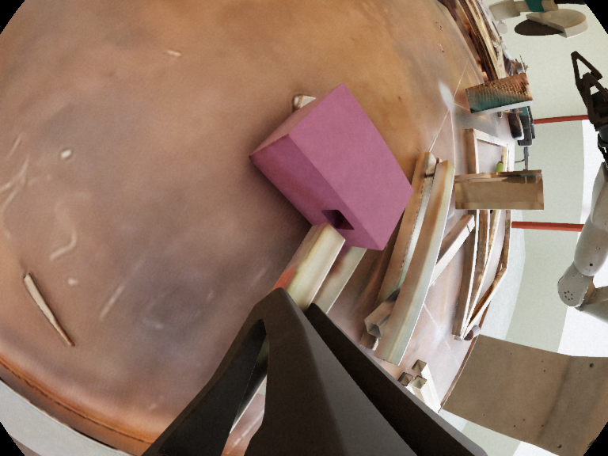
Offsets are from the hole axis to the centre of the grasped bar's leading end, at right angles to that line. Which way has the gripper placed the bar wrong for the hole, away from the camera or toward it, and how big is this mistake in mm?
Away from the camera, 2.6 mm.

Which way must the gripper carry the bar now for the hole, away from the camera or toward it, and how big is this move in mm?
Toward the camera, 2.6 mm.

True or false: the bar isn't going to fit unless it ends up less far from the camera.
True

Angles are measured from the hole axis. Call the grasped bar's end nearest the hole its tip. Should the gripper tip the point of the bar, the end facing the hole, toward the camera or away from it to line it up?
Toward the camera

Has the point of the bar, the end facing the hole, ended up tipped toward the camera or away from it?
Away from it

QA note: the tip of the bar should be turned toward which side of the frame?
Right

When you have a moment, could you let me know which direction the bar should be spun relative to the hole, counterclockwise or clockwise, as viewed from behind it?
Clockwise
